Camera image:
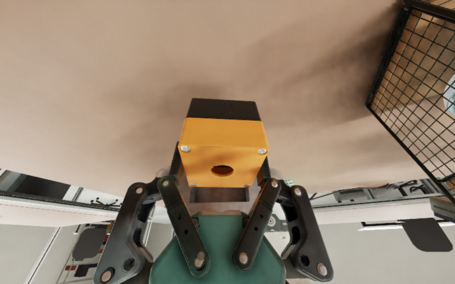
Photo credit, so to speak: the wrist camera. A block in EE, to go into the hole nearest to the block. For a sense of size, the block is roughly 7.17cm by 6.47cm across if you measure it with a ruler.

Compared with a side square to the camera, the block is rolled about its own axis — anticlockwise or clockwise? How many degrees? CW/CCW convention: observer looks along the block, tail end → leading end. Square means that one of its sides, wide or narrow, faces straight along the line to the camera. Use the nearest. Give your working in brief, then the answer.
Across its leading end, its midline runs from [193, 163] to [247, 164]
Square to the camera, that would run from [193, 161] to [247, 165]
So it's rolled about 4° anticlockwise
Answer: anticlockwise, 4°

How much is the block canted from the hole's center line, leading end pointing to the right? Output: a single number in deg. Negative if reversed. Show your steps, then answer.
Leading end at [220, 163]
50 mm back along its center line: [222, 138]
If it were straight, that would be at [219, 141]
The difference has a component of 4.0 px to the right
At about 0.98 px/mm, that's 4.0 / 0.98 = 4.1 mm
Its tail end leans asin(4.1 / 50) = 5° that way, so its leading end points to the left
Answer: -5

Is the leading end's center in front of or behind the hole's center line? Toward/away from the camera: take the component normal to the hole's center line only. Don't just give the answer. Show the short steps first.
Leading end at [220, 163], hole at [219, 175]
Gap along the axis ≈ 23.7 mm
Pushed straight in, it lands at [221, 171]
Its miss has a component of 4.3 px away from the viewer
Scale that way ≈ 0.66 px/mm
Offset = 4.3 / 0.66 = 6.5 mm
Answer: behind

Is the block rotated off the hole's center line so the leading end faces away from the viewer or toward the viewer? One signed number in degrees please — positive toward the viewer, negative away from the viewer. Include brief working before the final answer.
If it were straight, the block would be seen about 27° from end-on
It's seen about 32° from end-on
Its tail end leans 32 - 27 = 5° away from the viewer, so its leading end points toward the viewer
Answer: +5

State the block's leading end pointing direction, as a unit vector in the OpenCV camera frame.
[-0.08, 0.65, 0.76]

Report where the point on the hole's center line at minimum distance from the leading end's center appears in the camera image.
[219, 168]
